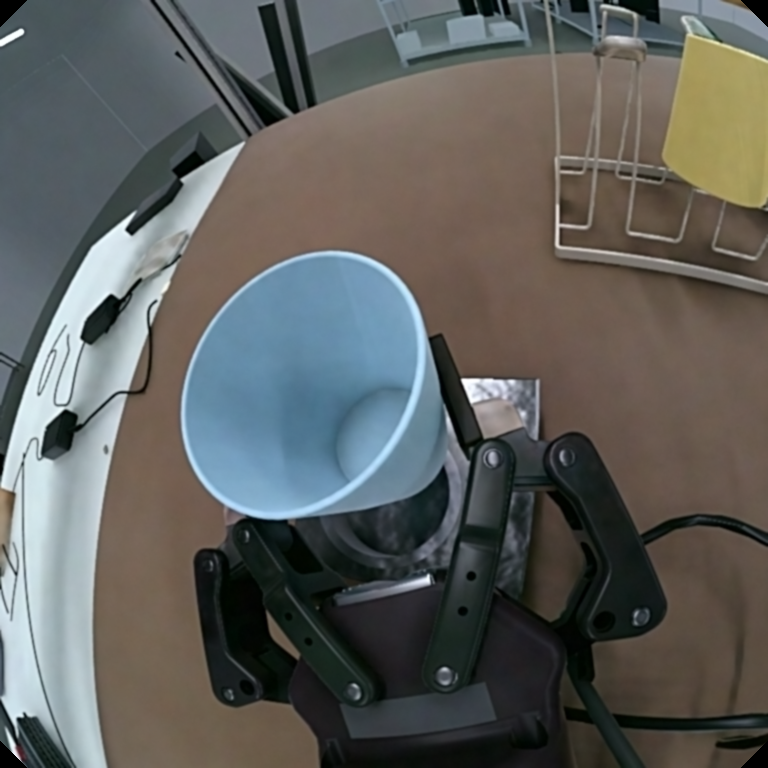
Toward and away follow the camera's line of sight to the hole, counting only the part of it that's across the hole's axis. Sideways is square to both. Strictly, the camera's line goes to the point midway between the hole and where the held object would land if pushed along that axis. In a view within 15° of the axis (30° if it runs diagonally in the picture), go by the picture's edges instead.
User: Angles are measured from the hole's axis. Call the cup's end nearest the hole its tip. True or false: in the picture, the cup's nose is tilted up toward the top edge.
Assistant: True
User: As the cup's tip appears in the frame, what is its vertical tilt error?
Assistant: Tip tilted up
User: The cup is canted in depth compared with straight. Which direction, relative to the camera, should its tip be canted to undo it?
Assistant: Toward the camera
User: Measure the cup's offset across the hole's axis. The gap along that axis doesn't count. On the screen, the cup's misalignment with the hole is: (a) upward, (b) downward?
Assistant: (a) upward
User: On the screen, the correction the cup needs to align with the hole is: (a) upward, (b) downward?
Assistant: (b) downward
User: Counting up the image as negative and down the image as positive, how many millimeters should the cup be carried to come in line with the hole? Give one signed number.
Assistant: +21.4 mm
